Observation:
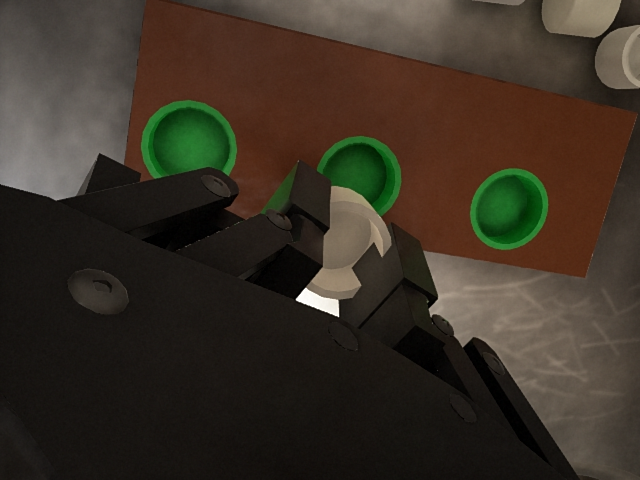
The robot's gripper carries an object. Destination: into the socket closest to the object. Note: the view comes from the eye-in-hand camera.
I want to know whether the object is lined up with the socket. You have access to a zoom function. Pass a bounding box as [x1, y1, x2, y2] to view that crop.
[190, 0, 490, 300]
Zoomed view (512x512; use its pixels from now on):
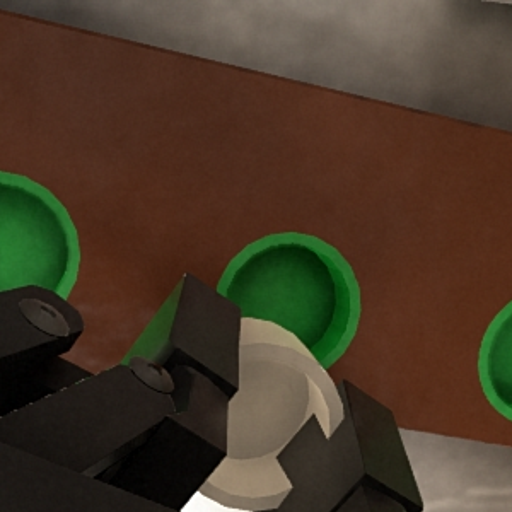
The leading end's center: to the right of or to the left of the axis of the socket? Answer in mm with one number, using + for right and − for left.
-12.1
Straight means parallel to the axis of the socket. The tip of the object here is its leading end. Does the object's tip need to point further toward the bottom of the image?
Yes
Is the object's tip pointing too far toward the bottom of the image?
No
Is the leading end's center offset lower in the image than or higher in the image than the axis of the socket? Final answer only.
Lower
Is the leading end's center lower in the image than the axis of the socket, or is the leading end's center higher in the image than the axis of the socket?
Lower
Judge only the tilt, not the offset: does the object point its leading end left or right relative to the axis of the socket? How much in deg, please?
Right, 3.0°
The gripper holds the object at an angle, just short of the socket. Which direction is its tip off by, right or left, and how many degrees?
Right, 3.0 degrees
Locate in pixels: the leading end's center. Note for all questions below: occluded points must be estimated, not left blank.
(242,392)
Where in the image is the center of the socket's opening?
(287,308)
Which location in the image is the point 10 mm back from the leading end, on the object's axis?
(252,418)
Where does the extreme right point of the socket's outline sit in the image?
(350,307)
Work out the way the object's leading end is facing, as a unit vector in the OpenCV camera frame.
[-0.10, -0.29, 0.95]
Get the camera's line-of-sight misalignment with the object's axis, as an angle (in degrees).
17.4°
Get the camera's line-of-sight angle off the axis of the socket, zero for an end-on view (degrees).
14.9°
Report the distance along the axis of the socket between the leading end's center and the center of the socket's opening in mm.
Can't tell exactly from nearly end-on: probably 20 to 36 mm. A look from the side would help.
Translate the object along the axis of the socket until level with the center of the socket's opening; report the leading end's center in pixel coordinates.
(208,348)
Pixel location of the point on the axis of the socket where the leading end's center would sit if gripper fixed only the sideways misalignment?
(341,343)
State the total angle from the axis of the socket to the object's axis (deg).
4.2°
